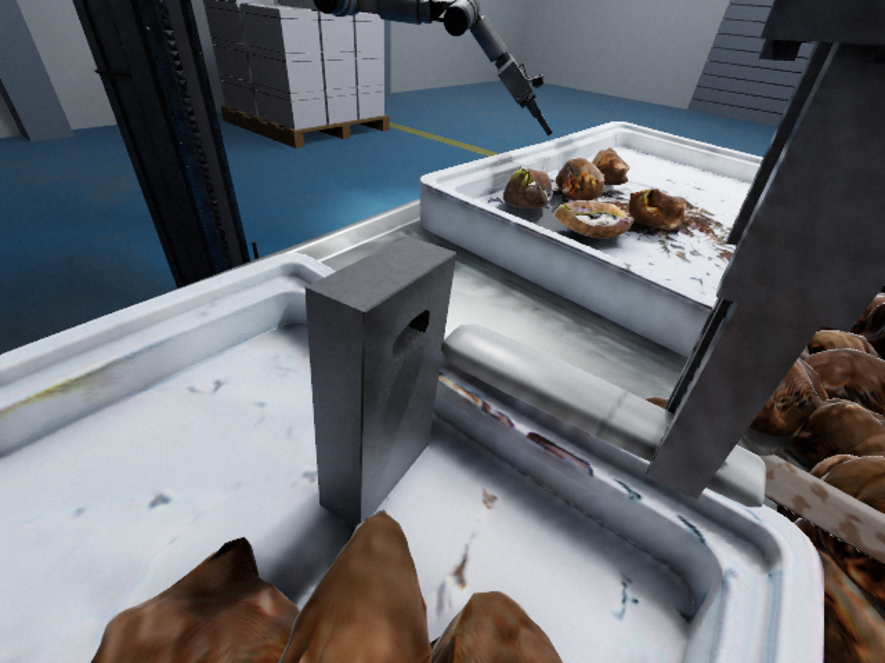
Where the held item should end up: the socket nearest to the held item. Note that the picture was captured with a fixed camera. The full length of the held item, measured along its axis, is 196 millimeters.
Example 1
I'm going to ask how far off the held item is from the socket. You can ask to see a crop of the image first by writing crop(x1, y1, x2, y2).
crop(390, 200, 710, 520)
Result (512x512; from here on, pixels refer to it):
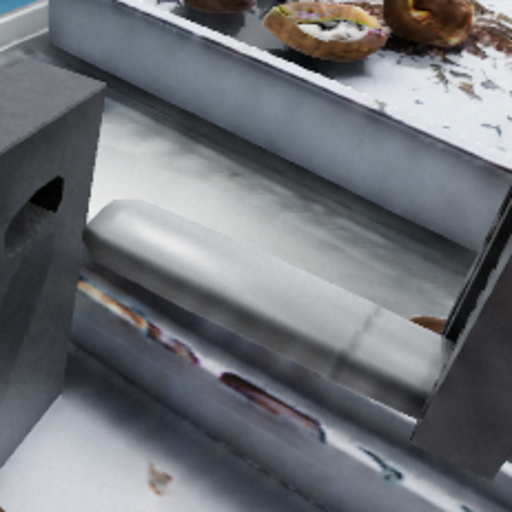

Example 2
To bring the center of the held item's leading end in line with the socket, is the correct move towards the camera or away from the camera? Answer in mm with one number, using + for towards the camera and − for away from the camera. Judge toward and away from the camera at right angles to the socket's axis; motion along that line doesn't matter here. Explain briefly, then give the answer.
Leading end at (95, 218), socket at (35, 215)
Gap along the axis ≈ 10.6 mm
Pushed straight in, it lands at (54, 200)
Its miss has a component of 11.7 px away from the camera
Scale that way ≈ 1.83 px/mm
Offset = 11.7 / 1.83 = 6.4 mm
So: 6.4

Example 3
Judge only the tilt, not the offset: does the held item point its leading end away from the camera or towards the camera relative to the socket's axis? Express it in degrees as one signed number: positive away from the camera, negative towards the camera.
2

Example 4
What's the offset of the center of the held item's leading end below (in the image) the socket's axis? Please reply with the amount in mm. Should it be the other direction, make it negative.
-4.6

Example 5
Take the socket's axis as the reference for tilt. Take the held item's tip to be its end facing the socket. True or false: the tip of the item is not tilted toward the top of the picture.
False

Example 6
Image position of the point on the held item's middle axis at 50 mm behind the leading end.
(317, 324)

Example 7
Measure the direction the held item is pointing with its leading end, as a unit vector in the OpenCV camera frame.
[-0.83, -0.40, 0.39]

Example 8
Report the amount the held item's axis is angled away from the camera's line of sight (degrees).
68°

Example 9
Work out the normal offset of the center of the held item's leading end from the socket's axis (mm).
7.8 mm
